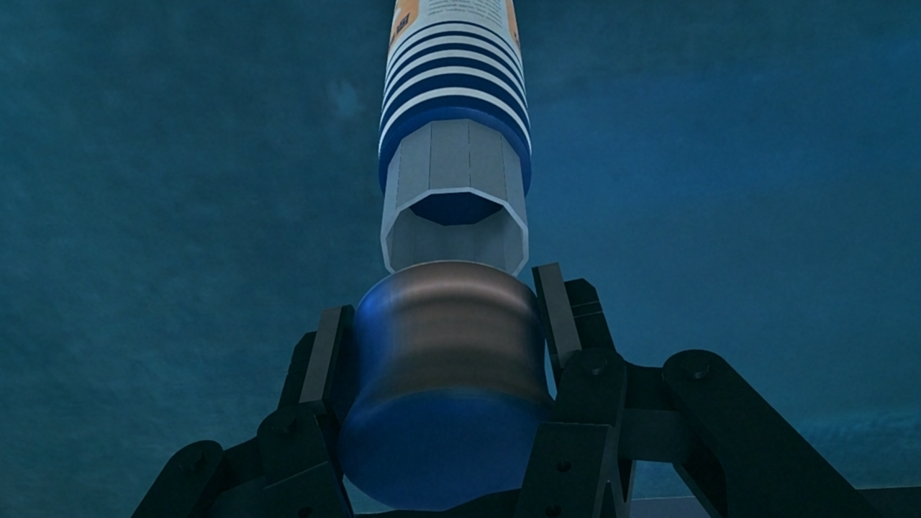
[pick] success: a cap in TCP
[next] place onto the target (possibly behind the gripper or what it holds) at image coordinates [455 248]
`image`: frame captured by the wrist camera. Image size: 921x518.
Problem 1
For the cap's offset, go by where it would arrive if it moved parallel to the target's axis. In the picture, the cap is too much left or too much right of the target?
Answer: Too much left
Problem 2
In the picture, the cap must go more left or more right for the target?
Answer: More right
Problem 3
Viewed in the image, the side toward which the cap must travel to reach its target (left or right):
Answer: Right
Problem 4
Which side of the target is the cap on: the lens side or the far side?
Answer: the far side
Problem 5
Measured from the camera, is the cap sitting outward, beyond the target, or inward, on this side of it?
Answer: Outward
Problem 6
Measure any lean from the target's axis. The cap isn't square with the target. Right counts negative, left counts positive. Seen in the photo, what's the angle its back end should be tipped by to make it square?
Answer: 2°
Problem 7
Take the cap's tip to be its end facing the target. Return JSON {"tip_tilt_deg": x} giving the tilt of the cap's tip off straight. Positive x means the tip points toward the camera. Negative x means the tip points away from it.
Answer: {"tip_tilt_deg": 4}
